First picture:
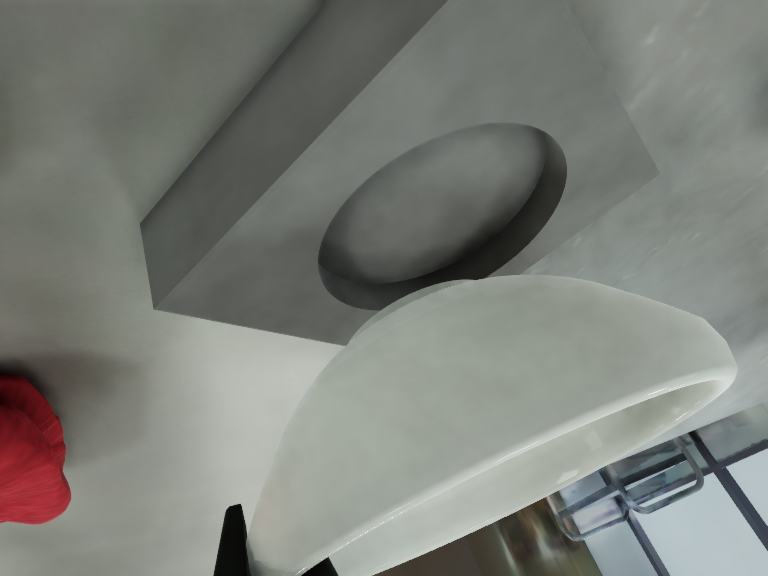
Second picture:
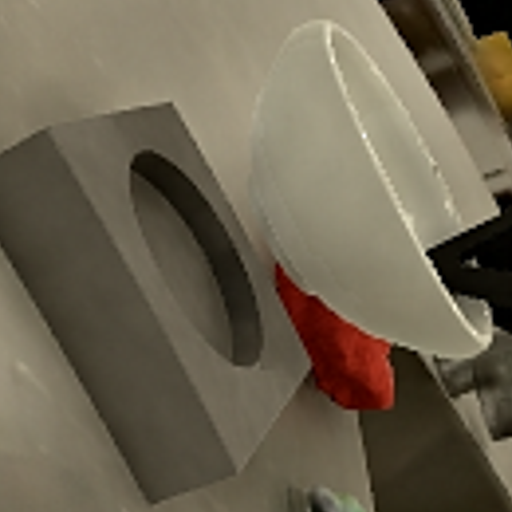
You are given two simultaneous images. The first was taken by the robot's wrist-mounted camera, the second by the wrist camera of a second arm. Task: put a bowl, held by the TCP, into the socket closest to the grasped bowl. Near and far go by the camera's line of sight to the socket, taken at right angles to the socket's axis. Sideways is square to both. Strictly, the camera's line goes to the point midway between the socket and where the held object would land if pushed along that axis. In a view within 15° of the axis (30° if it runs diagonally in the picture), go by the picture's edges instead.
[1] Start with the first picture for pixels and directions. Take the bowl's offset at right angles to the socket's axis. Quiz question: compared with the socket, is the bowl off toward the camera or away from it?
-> Away from it

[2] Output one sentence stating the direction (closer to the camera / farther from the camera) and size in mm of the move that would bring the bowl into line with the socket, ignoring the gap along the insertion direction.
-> Move it 2.9 mm closer to the camera.

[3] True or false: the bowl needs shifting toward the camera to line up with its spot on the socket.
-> True

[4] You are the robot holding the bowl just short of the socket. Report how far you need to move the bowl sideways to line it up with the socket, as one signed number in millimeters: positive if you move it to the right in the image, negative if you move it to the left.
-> +20.1 mm

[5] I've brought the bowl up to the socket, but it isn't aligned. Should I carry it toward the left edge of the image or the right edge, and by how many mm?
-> The right edge, 20.1 mm

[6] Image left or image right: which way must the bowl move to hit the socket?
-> Image right
